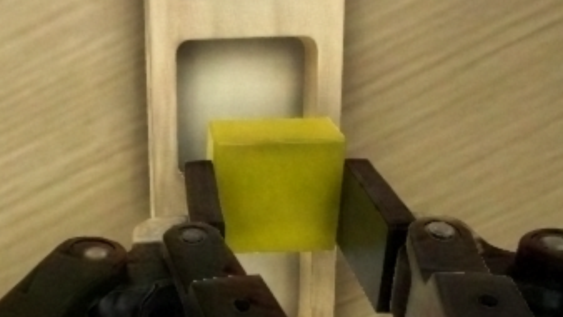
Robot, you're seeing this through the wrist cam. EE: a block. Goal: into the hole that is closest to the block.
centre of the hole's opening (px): (247, 109)
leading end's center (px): (265, 172)
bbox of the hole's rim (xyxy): [175, 35, 318, 181]
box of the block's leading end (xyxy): [205, 116, 329, 225]
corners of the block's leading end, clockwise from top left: (207, 119), (329, 116), (320, 222), (205, 225)
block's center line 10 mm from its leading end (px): (272, 188)
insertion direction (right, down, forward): [-0.08, -0.22, 0.97]
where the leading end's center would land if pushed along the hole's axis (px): (255, 165)

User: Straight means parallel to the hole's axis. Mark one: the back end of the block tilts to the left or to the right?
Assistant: left

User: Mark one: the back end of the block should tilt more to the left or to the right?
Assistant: right

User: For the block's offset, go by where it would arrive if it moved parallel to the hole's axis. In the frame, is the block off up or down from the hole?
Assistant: down

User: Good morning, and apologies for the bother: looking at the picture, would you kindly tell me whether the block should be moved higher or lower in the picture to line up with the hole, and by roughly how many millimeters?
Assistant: Higher, by 15.7 mm

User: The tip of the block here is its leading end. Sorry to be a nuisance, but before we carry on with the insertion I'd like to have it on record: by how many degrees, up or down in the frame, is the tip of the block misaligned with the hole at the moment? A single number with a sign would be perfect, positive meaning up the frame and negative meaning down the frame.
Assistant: +11°

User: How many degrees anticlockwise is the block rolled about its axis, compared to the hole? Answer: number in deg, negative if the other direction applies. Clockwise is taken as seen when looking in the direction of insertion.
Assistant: 0

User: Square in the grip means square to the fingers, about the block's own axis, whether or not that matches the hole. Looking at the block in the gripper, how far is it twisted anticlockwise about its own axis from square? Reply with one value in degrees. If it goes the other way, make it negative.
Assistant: 0
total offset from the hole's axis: 16.0 mm
